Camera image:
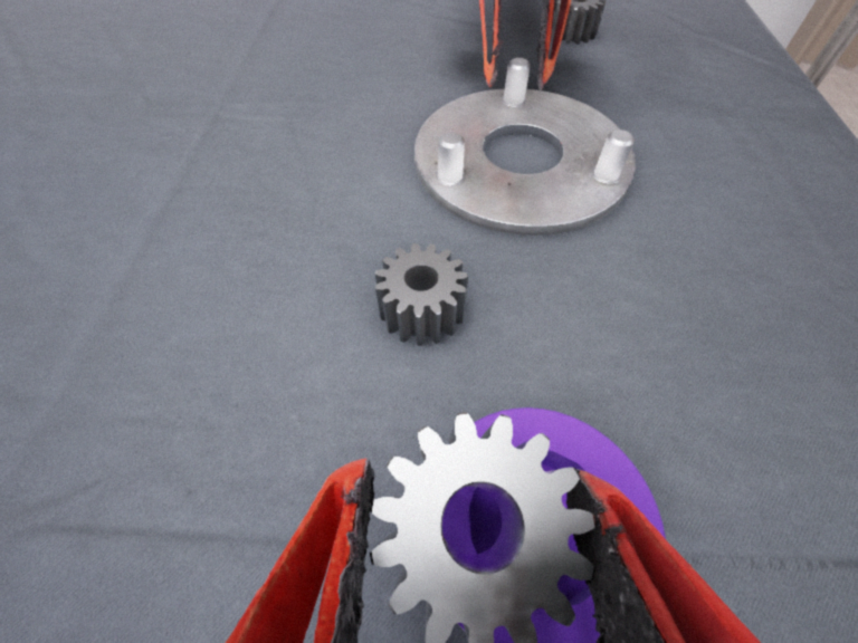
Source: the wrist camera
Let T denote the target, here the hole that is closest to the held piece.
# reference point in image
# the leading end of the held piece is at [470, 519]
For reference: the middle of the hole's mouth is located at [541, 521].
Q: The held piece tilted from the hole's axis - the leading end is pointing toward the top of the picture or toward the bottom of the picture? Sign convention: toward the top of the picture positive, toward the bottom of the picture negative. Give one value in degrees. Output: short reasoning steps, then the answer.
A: Leading end at [470, 519]
20 mm back along its center line: [479, 524]
If it were straight, that would be at [477, 503]
The difference has a component of 20.4 px toward the bottom of the picture
At about 5.43 px/mm, that's 20.4 / 5.43 = 3.8 mm
Its tail end leans asin(3.8 / 20) = 11° that way, so its leading end points toward the top of the picture
Answer: 11

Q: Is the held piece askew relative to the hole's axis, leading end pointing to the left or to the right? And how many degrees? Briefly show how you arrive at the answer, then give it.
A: Leading end at [470, 519]
20 mm back along its center line: [479, 524]
If it were straight, that would be at [477, 503]
The difference has a component of 0.9 px to the right
At about 5.03 px/mm, that's 0.9 / 5.03 = 0.2 mm
Its tail end leans asin(0.2 / 20) = 1° that way, so its leading end points to the left
Answer: 1° left

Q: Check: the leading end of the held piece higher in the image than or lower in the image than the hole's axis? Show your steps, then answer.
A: Leading end at [470, 519], hole at [541, 521]
Gap along the axis ≈ 26.3 mm
Pushed straight in, it lands at [464, 533]
Its miss has a component of 12.3 px toward the bottom of the picture
Scale that way ≈ 3.76 px/mm
Offset = 12.3 / 3.76 = 3.3 mm
Answer: lower

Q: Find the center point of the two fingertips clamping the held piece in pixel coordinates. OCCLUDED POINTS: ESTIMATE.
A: [473, 491]

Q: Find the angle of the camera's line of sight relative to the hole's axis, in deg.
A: 15

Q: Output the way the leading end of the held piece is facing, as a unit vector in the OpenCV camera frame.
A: [0.00, 0.38, 0.93]

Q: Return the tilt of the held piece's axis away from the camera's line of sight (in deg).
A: 6

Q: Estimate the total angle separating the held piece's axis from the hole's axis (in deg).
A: 11
